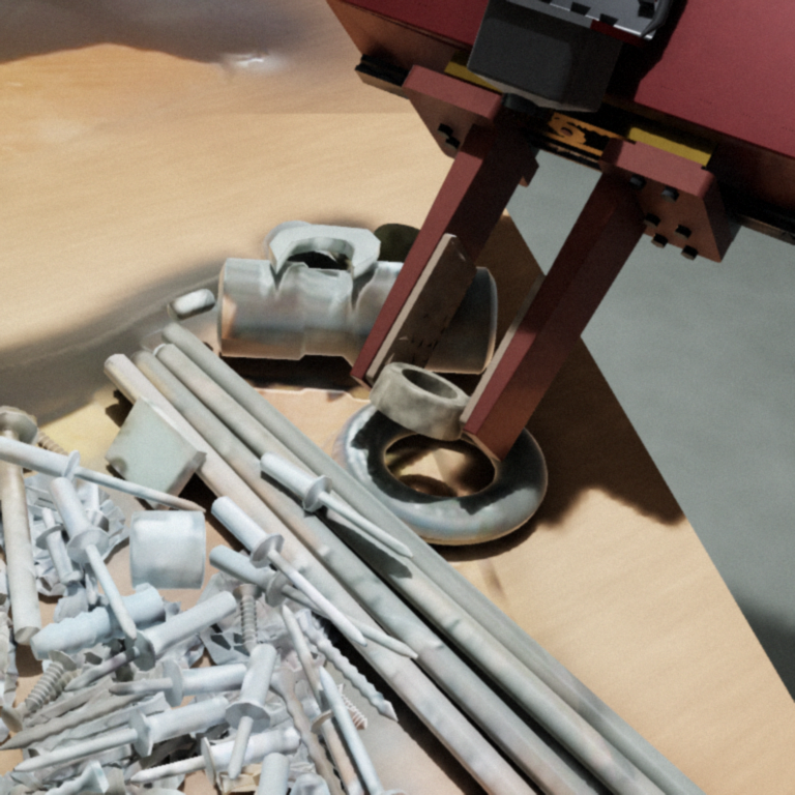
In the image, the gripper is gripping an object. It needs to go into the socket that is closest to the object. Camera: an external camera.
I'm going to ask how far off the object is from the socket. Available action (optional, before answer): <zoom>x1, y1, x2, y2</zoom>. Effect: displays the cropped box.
<zoom>220, 270, 600, 650</zoom>
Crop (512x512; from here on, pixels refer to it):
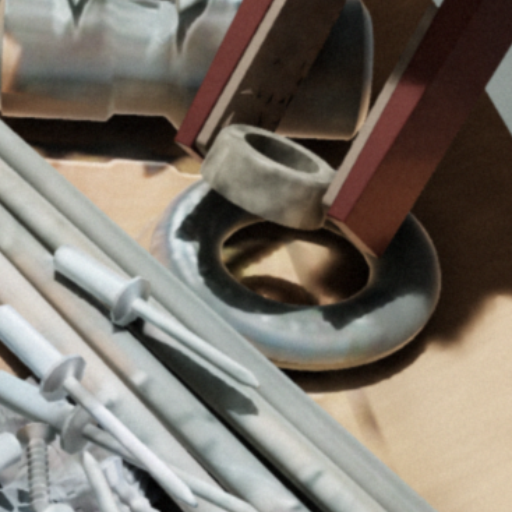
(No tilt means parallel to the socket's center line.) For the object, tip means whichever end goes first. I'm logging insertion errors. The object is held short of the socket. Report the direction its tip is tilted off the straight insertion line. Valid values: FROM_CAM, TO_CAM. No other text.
TO_CAM
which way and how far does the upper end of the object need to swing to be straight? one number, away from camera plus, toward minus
-22°
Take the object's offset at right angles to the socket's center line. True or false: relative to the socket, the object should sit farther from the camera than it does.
True
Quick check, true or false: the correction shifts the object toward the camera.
False
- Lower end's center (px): [261, 195]
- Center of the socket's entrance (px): [299, 240]
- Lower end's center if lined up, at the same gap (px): [310, 182]
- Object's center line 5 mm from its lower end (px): [273, 170]
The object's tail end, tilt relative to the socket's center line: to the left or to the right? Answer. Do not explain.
Right
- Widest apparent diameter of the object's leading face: 136 px
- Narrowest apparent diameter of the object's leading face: 38 px
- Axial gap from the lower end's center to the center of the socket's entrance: 13.4 mm
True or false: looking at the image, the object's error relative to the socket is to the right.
False
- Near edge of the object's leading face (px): [264, 218]
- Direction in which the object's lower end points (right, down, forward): [-0.41, 0.87, 0.27]
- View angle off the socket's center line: 50°
